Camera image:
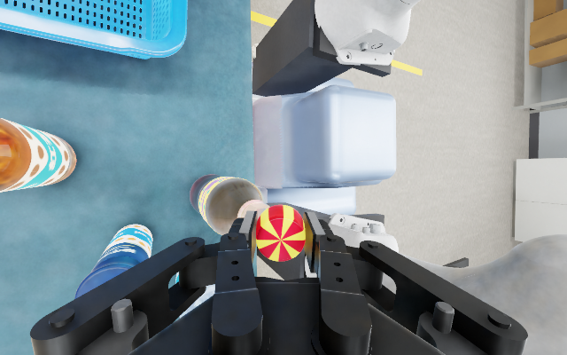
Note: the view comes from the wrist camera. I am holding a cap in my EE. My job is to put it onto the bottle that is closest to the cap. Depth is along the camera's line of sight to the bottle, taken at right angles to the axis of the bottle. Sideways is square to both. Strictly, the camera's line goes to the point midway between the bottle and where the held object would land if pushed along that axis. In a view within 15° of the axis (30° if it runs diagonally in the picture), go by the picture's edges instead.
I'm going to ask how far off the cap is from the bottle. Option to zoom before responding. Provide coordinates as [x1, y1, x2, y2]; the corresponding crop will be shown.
[220, 180, 320, 280]
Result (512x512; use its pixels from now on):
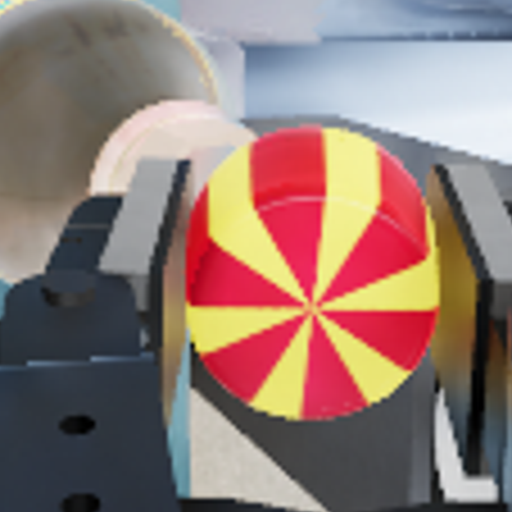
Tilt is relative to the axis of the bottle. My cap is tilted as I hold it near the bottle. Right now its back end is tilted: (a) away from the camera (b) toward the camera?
b
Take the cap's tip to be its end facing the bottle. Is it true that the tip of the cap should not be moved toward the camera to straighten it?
No
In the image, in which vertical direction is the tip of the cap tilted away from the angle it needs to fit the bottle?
Up
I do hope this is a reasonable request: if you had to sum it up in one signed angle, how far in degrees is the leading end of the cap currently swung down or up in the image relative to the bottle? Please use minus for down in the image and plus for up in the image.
+21°
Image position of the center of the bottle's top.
[224, 216]
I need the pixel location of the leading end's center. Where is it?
[310, 243]
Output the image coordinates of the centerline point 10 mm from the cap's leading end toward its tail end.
[311, 278]
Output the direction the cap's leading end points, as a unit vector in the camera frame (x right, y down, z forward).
[-0.03, -0.21, 0.98]
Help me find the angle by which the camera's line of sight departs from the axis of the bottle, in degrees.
26
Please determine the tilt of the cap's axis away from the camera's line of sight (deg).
24
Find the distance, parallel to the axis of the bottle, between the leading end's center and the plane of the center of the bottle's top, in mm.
29 mm
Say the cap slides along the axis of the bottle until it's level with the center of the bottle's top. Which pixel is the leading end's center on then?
[225, 201]
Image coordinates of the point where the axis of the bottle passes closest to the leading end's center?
[309, 261]
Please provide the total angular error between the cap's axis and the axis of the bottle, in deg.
27
